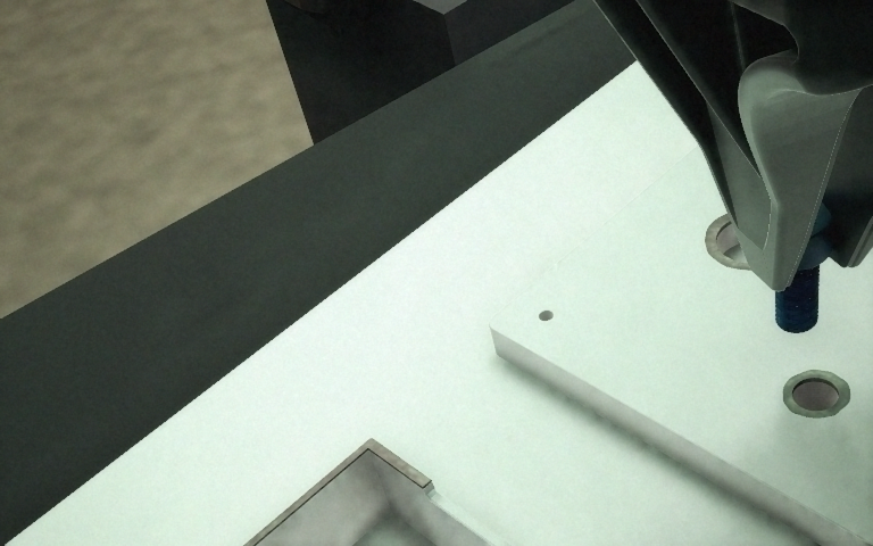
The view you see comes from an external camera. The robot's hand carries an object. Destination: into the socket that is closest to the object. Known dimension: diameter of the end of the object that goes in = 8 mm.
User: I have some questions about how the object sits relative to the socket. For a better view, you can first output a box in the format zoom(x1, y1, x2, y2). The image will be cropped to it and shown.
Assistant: zoom(653, 220, 873, 440)
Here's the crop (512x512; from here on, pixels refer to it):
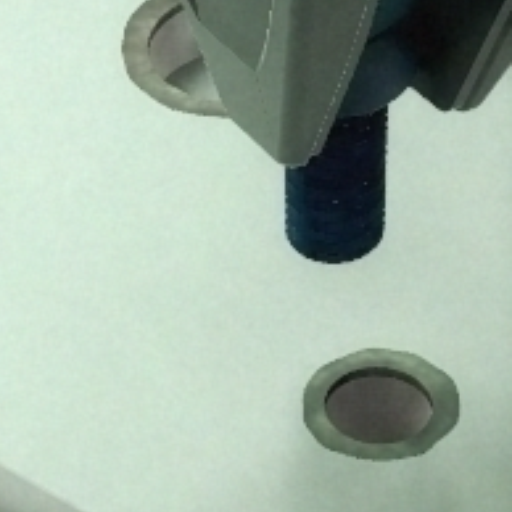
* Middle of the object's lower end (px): (334, 231)
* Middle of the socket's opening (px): (377, 405)
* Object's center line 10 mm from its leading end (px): (335, 150)
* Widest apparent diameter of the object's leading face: 99 px
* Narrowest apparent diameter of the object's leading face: 71 px
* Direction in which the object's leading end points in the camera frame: [0.19, 0.69, 0.70]
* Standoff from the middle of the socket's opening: 14 mm
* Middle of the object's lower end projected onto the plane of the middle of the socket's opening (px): (338, 346)
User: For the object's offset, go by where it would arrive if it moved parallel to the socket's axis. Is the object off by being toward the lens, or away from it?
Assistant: Away from the lens, 7 mm.
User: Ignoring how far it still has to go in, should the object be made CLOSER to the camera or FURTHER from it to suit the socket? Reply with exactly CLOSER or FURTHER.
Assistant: CLOSER
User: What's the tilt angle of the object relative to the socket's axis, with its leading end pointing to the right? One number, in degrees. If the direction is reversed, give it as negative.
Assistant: -1
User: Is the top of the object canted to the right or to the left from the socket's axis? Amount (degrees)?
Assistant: Right, 1°
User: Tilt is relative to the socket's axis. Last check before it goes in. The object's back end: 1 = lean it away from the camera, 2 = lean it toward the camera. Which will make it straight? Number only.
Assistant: 1
